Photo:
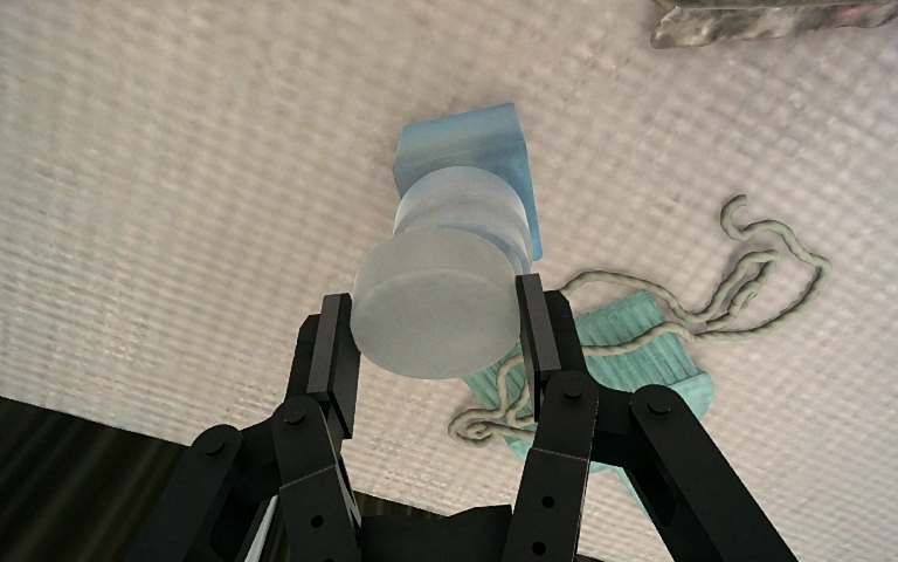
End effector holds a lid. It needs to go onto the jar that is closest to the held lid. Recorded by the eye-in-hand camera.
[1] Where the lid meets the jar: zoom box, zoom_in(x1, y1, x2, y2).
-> zoom_in(230, 80, 600, 450)
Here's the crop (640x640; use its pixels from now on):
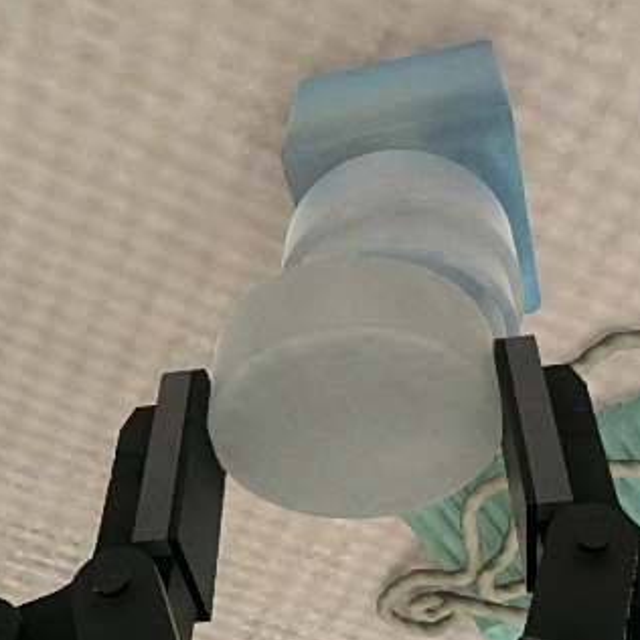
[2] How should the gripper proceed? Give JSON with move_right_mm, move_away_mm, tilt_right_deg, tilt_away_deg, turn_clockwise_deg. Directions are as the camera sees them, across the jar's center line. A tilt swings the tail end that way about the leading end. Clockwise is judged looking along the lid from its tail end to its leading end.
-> {"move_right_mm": 8.6, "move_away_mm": 3.1, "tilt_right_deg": -2, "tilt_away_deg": -13, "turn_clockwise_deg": 0}
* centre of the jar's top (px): (401, 352)
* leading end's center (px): (355, 358)
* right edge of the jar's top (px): (521, 354)
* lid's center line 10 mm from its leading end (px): (355, 400)
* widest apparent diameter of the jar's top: 239 px
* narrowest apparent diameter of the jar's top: 197 px
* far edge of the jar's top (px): (398, 447)
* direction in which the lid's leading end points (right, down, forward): [-0.03, -0.72, 0.70]
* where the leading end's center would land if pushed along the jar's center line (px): (356, 338)
